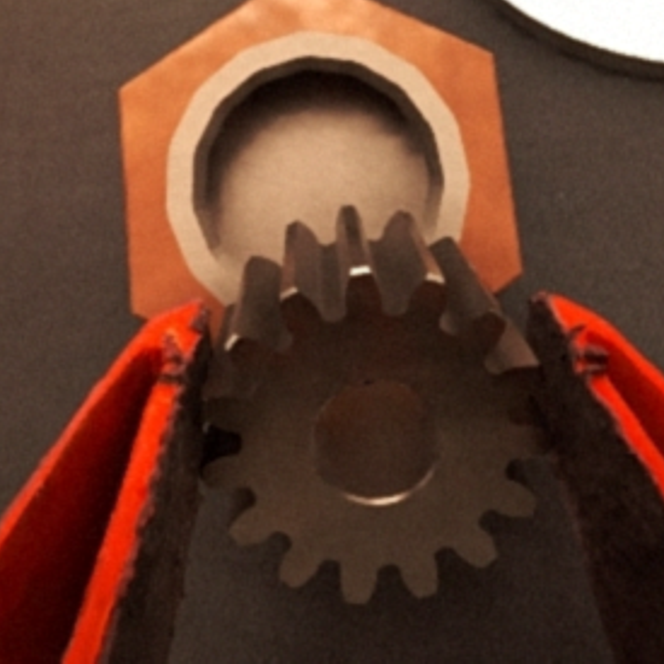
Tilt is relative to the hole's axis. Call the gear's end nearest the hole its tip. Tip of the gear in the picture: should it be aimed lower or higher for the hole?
lower
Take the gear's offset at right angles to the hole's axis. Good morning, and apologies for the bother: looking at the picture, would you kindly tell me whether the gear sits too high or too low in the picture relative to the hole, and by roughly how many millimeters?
Too low, by 24.1 mm
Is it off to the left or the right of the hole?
right
